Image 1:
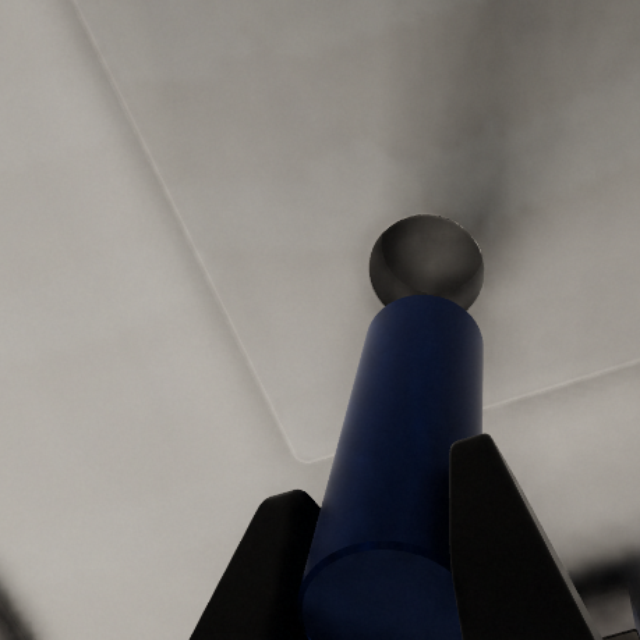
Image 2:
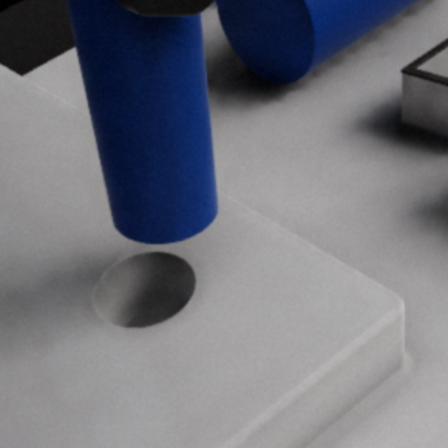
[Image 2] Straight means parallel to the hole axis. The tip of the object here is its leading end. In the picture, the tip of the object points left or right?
left
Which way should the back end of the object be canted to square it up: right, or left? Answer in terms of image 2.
It should be canted left.
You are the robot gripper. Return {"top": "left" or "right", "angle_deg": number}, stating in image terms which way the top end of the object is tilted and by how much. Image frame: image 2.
{"top": "right", "angle_deg": 6}
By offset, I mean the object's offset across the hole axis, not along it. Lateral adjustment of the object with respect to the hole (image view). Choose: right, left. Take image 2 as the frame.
Left
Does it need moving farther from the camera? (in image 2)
No.
